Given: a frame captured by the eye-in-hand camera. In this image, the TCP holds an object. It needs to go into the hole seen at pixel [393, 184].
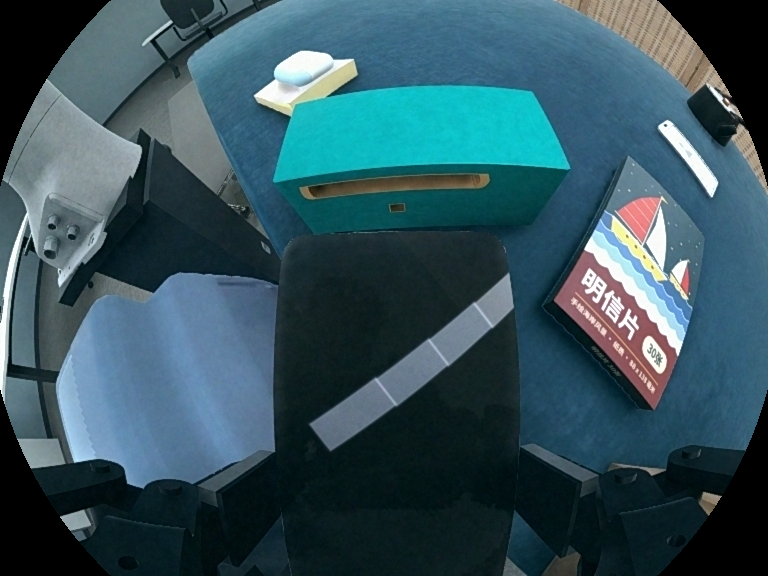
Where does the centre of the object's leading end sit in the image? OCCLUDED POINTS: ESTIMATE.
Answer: [394, 234]

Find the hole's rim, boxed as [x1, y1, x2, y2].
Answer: [306, 174, 482, 198]

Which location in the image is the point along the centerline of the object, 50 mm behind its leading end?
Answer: [397, 394]

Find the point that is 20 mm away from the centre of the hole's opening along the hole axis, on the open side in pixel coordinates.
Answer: [394, 224]

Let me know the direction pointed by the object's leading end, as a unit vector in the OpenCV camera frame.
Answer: [-0.01, -0.96, 0.28]

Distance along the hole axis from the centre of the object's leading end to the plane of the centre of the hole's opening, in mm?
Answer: 32.3 mm

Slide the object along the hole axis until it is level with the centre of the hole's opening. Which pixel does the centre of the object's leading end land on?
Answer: [392, 161]

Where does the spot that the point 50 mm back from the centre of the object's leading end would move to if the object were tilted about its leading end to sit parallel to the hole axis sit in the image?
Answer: [396, 394]

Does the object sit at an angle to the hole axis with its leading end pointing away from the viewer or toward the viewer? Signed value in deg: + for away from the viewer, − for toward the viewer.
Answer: 1

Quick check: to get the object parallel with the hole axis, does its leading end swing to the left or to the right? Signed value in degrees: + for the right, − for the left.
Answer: 0

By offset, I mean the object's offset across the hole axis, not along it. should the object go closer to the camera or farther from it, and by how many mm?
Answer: farther from the camera, 15.1 mm

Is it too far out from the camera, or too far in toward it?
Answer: Too far in toward the camera, 15.1 mm.

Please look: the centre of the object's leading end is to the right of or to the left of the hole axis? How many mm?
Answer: 0.0 mm

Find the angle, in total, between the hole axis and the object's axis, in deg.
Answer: 1°
